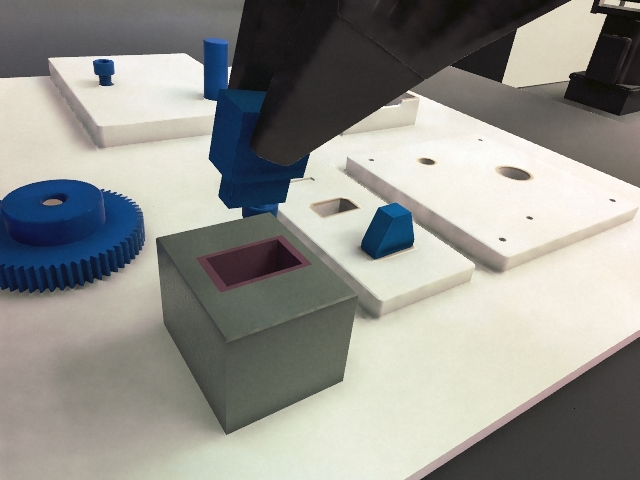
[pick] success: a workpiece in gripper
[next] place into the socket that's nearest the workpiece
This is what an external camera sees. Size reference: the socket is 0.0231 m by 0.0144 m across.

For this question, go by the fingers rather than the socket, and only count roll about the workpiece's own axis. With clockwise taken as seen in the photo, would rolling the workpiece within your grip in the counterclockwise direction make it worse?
Yes
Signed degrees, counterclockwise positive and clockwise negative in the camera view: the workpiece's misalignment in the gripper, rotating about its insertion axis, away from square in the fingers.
5°
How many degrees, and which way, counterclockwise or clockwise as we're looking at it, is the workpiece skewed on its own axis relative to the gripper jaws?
5 degrees counterclockwise
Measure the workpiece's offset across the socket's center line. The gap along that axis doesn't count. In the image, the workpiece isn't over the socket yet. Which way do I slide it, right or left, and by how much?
Right, 1.5 mm
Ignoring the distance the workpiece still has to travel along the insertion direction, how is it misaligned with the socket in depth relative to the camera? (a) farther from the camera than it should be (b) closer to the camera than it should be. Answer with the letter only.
b
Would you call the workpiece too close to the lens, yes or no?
Yes
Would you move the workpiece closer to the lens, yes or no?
No
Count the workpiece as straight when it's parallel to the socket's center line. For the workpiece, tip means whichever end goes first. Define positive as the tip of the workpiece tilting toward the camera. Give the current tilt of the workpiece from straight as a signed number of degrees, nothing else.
-3
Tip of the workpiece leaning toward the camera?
No
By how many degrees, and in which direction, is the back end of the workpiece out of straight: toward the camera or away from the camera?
3°, toward the camera
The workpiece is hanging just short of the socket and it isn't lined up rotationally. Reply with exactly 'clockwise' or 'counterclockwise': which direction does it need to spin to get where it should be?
clockwise
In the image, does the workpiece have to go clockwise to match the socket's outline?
Yes.
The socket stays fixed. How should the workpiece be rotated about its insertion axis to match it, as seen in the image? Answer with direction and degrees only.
clockwise 2 degrees
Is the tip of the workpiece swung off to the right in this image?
No.
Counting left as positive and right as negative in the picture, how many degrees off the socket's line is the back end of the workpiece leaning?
-10°
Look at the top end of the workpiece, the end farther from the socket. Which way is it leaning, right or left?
Right
